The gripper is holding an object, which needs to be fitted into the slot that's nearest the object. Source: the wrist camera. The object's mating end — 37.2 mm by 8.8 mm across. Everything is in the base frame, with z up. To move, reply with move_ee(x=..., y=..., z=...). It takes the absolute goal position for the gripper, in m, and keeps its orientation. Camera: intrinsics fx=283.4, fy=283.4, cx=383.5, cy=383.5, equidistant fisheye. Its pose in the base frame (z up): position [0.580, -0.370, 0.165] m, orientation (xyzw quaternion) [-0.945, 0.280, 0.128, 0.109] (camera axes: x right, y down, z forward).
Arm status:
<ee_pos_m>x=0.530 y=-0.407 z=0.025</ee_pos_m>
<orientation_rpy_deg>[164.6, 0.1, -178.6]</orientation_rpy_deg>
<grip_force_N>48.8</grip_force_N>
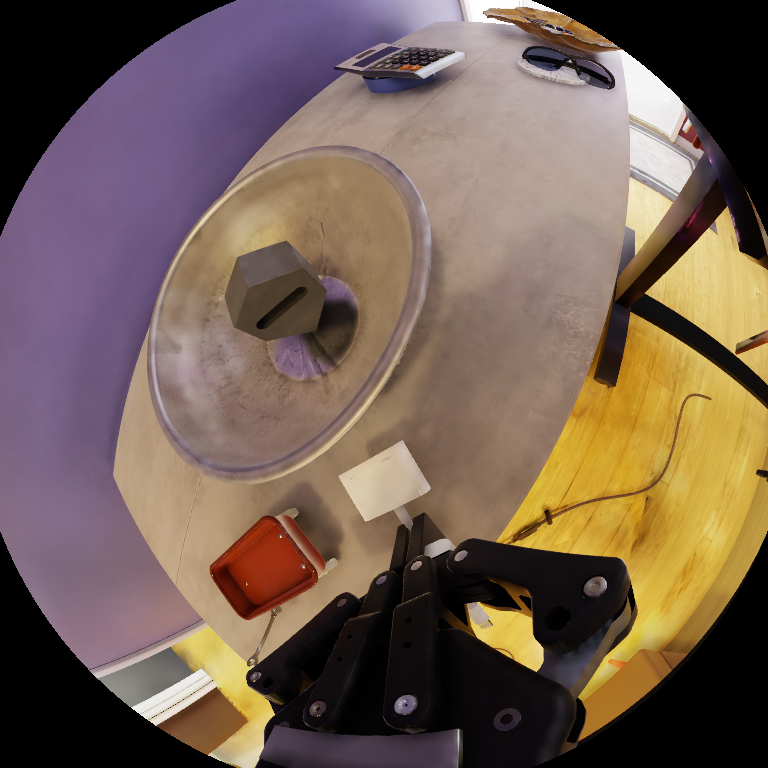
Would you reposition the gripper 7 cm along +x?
move_ee(x=0.600, y=-0.407, z=0.025)
